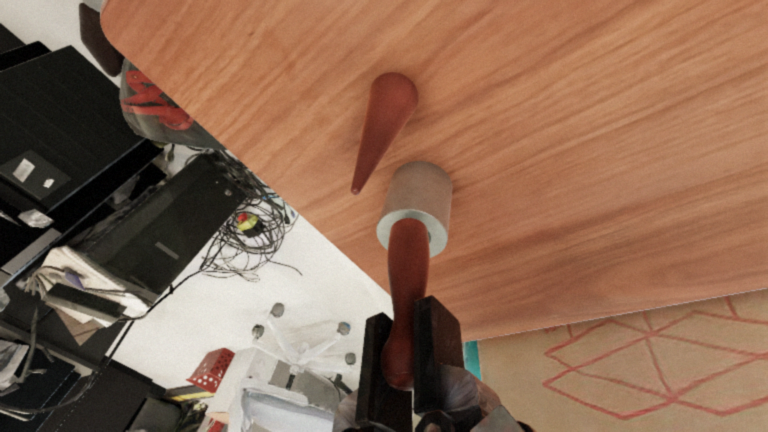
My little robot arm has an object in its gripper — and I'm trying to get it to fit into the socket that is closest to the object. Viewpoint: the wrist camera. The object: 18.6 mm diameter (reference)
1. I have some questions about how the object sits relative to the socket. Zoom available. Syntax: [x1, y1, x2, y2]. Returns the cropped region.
[280, 130, 540, 390]
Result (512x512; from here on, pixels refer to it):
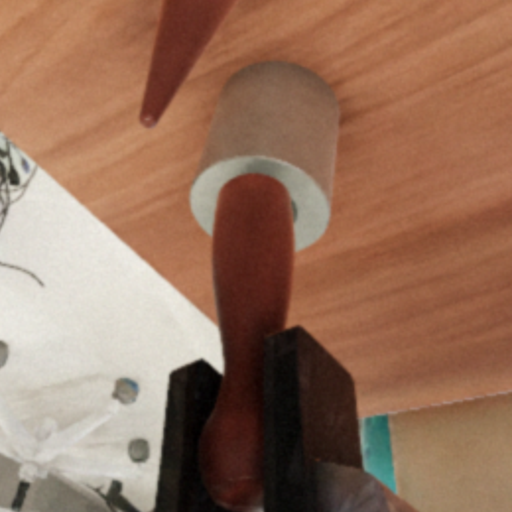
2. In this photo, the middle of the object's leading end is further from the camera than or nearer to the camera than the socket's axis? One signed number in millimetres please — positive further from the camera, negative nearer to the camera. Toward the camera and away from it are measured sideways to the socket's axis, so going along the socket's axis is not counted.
-11.5
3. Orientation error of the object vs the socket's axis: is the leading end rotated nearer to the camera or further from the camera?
Further
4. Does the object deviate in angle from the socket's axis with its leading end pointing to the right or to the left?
Left
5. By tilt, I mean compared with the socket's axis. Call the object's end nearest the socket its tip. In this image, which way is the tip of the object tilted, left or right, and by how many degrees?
Left, 8 degrees
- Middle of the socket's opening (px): [258, 210]
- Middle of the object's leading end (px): [253, 199]
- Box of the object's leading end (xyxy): [217, 171, 290, 225]
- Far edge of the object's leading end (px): [249, 225]
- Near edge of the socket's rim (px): [263, 182]
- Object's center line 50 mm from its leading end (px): [251, 385]
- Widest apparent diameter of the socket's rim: 79 px
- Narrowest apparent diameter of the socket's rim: 54 px
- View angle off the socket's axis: 47°
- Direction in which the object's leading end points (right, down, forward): [0.06, -0.66, 0.75]
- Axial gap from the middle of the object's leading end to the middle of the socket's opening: 7.8 mm
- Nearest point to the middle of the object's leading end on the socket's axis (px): [253, 232]
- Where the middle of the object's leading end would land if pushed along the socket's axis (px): [258, 177]
